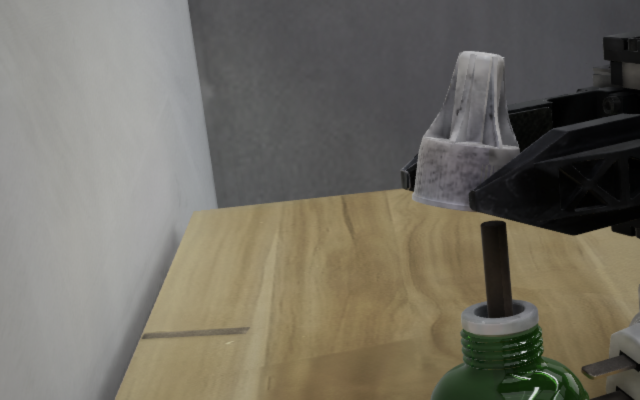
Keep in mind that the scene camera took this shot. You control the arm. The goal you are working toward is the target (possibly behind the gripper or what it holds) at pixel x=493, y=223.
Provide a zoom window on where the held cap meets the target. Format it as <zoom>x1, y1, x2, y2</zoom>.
<zoom>340, 70, 540, 270</zoom>
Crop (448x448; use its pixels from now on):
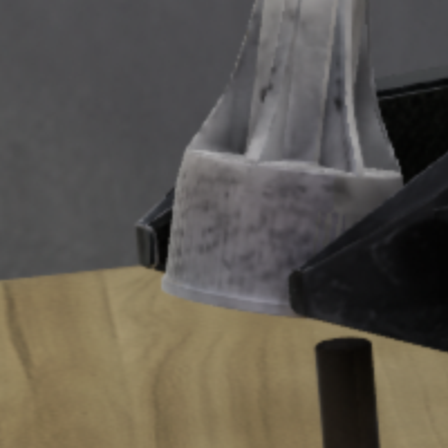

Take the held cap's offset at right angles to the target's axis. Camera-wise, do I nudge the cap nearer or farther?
farther

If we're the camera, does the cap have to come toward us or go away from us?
away from us

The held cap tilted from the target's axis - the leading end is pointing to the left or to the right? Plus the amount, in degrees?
left, 12°

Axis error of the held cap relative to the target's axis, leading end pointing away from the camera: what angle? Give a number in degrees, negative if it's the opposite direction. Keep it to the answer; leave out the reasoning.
-6

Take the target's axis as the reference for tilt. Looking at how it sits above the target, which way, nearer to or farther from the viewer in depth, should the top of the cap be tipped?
Toward the viewer
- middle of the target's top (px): [343, 343]
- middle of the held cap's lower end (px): [276, 302]
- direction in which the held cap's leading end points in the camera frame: [-0.11, 0.99, 0.12]
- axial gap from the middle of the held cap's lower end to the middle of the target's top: 6.4 mm
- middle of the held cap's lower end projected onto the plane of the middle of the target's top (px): [281, 353]
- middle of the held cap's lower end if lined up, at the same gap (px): [338, 292]
